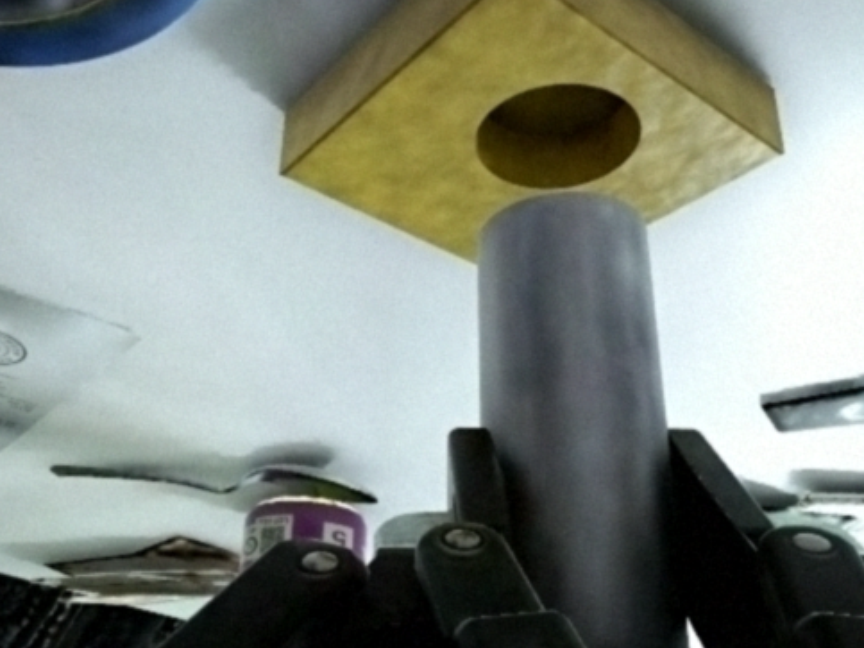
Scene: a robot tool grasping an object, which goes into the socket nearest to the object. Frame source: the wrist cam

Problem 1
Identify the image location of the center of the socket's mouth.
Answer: (556, 140)
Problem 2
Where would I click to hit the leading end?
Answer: (560, 240)
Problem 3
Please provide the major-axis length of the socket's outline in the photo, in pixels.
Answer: 167
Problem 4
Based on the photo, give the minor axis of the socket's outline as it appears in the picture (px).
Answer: 103
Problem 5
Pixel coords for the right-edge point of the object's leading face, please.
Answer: (646, 233)
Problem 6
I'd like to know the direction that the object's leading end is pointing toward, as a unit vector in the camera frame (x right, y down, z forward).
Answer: [0.04, -0.91, 0.41]
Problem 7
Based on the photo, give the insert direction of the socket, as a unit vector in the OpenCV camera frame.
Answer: [0.05, -0.91, 0.41]
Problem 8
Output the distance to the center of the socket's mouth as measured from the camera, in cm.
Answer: 20.8 cm
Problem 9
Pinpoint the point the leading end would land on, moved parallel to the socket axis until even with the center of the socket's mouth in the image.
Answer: (555, 120)
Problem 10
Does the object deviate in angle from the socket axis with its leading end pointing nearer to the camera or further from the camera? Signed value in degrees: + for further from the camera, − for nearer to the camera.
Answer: 0
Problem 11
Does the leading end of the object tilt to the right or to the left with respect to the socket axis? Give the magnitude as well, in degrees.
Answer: 1° left
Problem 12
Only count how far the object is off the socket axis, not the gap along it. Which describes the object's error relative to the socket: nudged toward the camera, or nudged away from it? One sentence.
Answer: It's nudged toward the camera.
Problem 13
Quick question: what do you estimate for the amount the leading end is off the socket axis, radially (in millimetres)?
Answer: 6
